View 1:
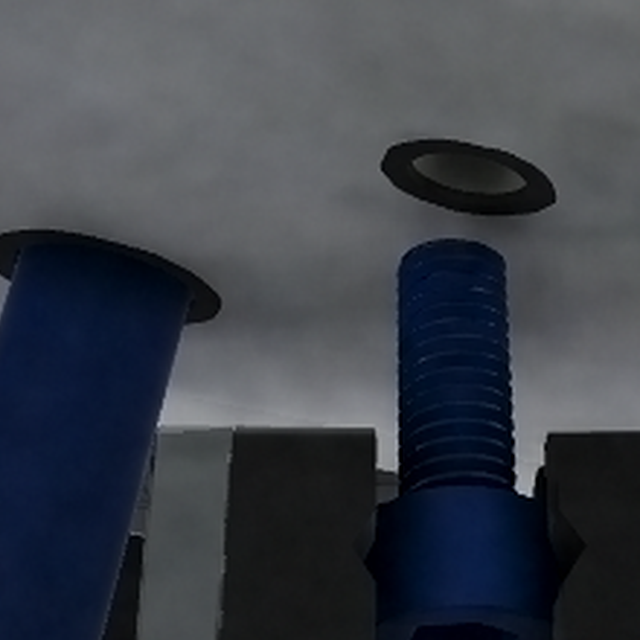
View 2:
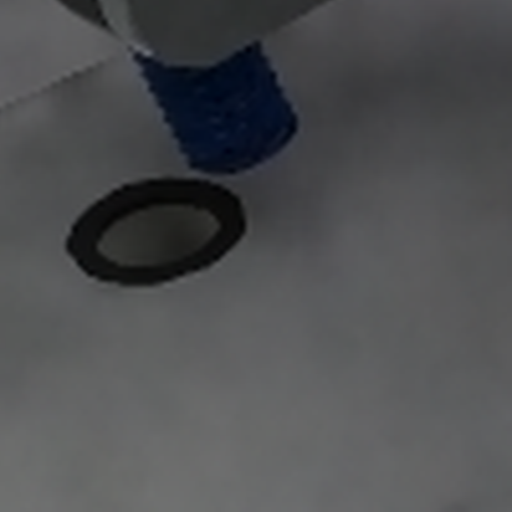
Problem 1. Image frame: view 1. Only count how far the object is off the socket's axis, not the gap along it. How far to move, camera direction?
7.7 mm toward the camera.

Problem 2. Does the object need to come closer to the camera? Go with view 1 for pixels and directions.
Yes.

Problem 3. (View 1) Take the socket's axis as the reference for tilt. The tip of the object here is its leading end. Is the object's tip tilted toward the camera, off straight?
No.

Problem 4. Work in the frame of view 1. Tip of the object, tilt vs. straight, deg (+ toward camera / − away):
-10°

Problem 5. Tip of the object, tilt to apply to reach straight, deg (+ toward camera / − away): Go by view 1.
10°

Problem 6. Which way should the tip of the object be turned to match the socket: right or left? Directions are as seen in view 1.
Right

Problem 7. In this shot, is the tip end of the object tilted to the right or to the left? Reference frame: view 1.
It's tilted to the left.

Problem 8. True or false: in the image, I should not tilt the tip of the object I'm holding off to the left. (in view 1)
True
